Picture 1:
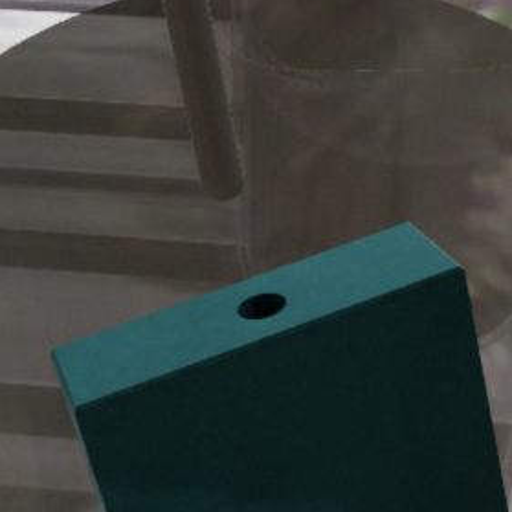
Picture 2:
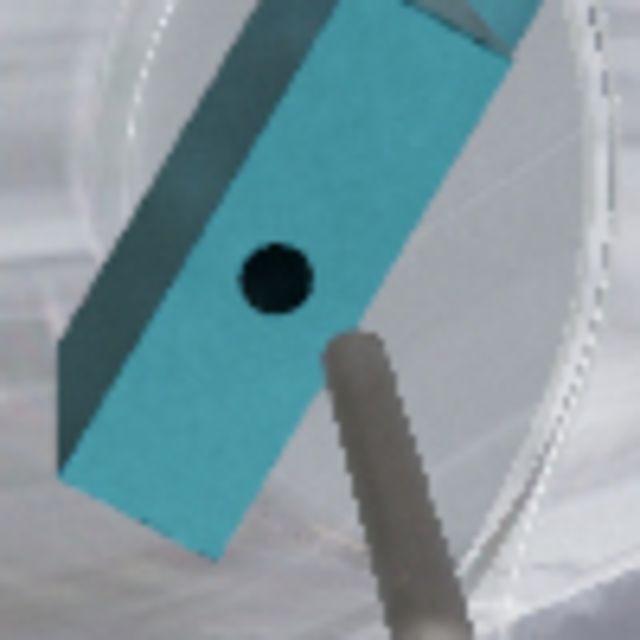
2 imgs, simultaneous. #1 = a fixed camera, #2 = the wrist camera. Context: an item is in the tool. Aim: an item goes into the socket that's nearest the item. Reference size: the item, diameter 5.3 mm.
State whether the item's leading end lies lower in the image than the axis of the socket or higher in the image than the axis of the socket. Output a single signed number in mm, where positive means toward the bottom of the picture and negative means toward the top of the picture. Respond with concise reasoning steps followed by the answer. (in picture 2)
Leading end at [352, 353], socket at [276, 279]
Gap along the axis ≈ 12.2 mm
Pushed straight in, it lands at [340, 319]
Its miss has a component of 42.4 px toward the bottom of the picture
Scale that way ≈ 11.62 px/mm
Offset = 42.4 / 11.62 = 3.6 mm
Final answer: 3.6
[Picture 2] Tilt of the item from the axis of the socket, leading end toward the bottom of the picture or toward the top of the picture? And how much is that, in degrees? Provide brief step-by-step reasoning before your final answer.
Leading end at [352, 353]
50 mm back along its center line: [412, 565]
If it were straight, that would be at [412, 524]
The difference has a component of 41.3 px toward the bottom of the picture
At about 14.28 px/mm, that's 41.3 / 14.28 = 2.9 mm
Its rear end leans asin(2.9 / 50) = 3° that way, so its leading end points toward the top of the picture
Final answer: 3° up
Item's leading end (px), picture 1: [226, 199]
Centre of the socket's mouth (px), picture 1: [261, 306]
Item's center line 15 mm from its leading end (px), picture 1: [202, 86]
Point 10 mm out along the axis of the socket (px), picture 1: [243, 235]
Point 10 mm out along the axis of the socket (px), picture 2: [283, 305]
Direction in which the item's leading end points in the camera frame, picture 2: [-0.16, -0.24, 0.96]
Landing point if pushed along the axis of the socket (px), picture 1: [248, 284]
